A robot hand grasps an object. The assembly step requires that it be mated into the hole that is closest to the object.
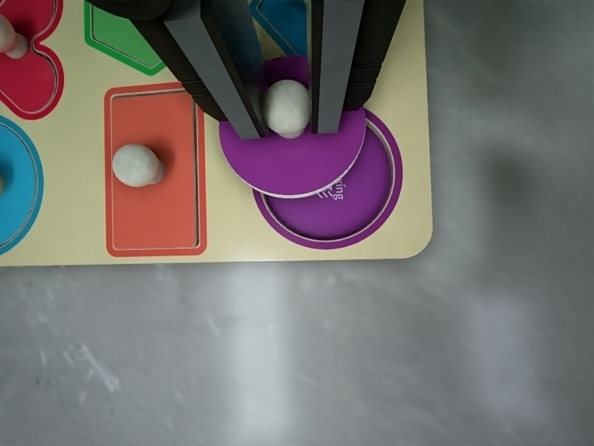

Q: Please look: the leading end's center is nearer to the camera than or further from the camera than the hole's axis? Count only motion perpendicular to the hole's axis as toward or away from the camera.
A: further
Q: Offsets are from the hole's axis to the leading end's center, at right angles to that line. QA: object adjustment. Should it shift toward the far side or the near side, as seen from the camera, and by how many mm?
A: Near side, 13.4 mm
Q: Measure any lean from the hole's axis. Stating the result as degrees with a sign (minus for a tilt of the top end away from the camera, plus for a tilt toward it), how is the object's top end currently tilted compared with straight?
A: -5°
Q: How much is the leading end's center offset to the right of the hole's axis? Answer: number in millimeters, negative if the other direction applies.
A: -8.0
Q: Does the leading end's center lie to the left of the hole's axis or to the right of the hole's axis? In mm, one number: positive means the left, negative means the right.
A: 8.0
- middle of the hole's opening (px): [324, 173]
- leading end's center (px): [291, 128]
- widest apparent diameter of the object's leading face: 143 px
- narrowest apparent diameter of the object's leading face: 133 px
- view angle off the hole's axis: 12 deg
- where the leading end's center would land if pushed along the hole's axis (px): [294, 137]
